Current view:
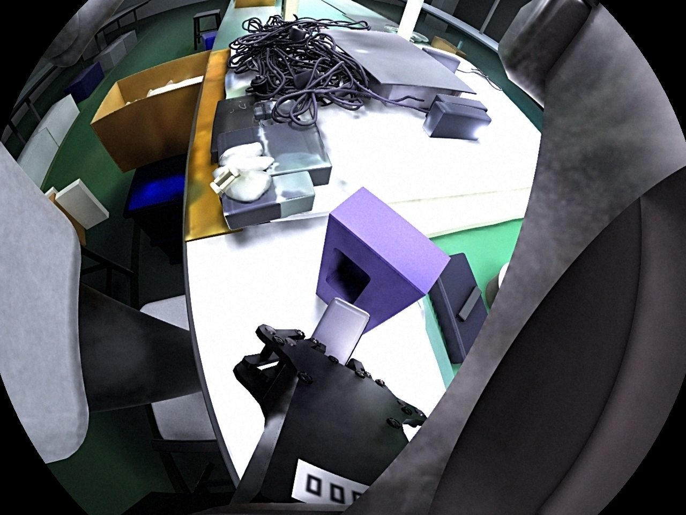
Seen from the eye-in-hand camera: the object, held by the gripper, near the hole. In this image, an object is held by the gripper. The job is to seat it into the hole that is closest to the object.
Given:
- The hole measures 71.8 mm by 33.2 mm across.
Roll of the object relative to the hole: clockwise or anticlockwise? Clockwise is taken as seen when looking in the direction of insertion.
Clockwise

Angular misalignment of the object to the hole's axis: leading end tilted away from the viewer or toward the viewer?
Toward

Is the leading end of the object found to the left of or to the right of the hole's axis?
Right

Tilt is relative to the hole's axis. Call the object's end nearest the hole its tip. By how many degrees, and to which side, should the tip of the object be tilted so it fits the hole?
16° to the right

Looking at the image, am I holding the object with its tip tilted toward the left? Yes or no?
Yes

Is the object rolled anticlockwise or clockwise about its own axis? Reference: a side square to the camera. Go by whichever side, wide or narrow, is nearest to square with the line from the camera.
Clockwise
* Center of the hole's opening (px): [344, 280]
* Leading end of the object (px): [349, 306]
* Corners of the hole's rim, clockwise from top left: [334, 245], [372, 278], [351, 305], [325, 281]
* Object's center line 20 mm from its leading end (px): [336, 329]
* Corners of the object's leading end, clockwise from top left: [335, 295], [371, 314], [359, 313], [333, 300]
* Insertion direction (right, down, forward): [0.65, -0.64, 0.41]
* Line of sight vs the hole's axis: 69°
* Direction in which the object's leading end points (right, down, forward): [0.46, -0.86, 0.22]
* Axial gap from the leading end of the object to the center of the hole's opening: 13.5 mm
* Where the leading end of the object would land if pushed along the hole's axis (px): [360, 293]
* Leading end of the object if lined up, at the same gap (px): [333, 292]
